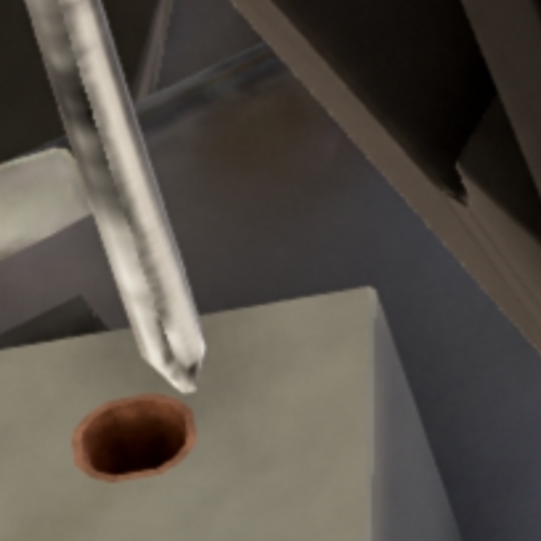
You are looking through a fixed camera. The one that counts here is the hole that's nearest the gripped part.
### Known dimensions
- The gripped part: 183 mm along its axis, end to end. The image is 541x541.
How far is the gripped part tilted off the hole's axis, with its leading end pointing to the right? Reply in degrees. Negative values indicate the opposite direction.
-1
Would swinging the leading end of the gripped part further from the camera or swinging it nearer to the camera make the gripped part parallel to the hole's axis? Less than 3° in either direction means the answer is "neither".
nearer
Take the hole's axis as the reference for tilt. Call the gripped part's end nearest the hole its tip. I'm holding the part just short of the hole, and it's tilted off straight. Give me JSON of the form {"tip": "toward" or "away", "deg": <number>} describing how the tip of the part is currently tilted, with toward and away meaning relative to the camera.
{"tip": "away", "deg": 15}
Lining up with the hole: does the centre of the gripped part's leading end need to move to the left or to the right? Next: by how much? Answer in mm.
left, 4.5 mm
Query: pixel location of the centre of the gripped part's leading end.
x=187, y=388
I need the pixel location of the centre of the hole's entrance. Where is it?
x=134, y=437
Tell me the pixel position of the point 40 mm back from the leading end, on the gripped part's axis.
x=75, y=59
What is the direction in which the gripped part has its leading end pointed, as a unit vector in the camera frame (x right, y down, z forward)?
[0.24, 0.48, 0.84]
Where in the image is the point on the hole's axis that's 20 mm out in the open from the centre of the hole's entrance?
x=53, y=226
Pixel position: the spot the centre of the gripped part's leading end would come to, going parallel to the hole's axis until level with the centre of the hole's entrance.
x=198, y=418
